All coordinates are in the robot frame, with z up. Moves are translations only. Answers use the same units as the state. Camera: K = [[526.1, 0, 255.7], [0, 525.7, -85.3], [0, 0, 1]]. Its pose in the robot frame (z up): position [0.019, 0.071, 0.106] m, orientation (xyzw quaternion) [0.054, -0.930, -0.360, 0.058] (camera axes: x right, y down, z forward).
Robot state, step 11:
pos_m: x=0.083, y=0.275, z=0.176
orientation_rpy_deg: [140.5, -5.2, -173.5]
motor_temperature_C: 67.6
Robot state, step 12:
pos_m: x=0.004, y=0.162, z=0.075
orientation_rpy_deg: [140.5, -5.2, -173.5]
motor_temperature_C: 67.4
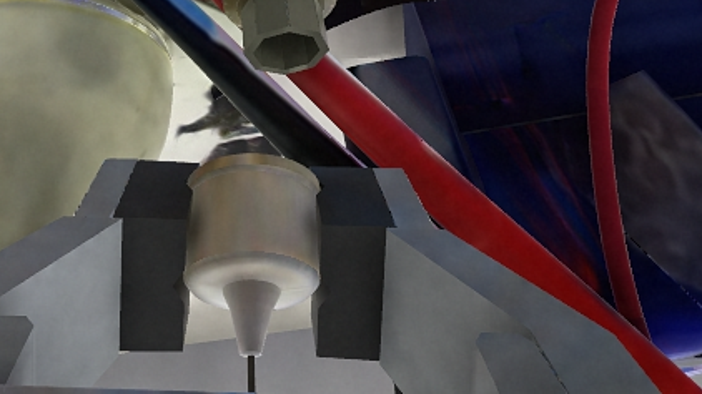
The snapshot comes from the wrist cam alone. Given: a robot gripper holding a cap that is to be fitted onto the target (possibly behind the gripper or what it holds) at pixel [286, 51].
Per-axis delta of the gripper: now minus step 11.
x=-0.079, y=-0.113, z=-0.101
